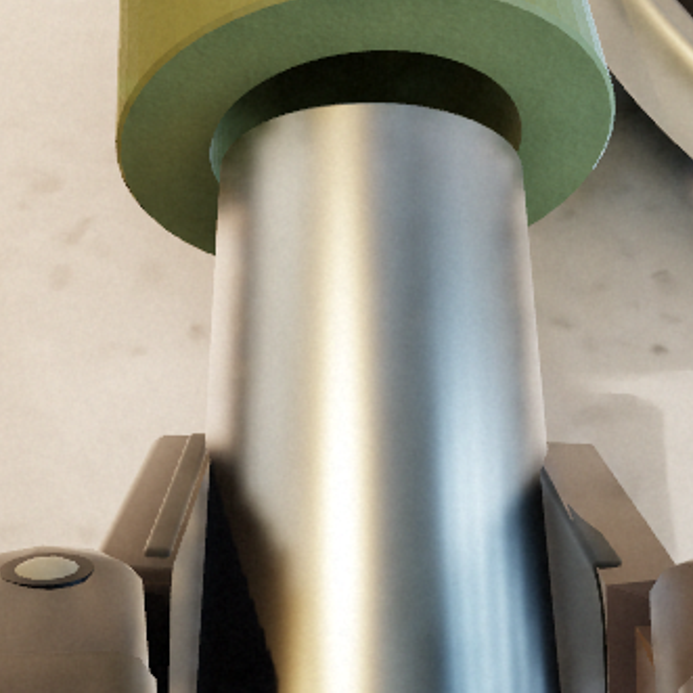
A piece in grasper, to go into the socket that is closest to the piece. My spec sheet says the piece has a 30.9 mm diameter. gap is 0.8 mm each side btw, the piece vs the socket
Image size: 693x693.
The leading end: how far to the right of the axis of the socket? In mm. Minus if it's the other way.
0

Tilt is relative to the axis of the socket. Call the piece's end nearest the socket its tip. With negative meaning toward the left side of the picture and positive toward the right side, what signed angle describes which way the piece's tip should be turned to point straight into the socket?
-5.8°

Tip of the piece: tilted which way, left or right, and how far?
5.8° to the right

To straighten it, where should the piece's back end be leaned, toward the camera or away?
It should be leaned toward the camera.

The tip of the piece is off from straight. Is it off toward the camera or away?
toward

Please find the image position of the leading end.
x=370, y=174

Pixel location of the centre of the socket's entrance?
x=366, y=149

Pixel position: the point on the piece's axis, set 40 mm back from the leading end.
x=377, y=604

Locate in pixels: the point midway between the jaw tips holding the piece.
x=373, y=554

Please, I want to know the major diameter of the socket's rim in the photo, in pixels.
312 px

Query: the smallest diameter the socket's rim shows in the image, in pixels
180 px

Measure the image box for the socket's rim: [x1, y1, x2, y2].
[210, 50, 521, 233]

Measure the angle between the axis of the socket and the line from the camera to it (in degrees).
55.4 deg

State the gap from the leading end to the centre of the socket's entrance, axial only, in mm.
3 mm

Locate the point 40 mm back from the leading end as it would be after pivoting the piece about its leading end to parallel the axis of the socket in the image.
x=422, y=584

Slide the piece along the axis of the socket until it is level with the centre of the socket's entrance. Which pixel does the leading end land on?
x=367, y=150

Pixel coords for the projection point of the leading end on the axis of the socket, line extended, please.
x=369, y=172
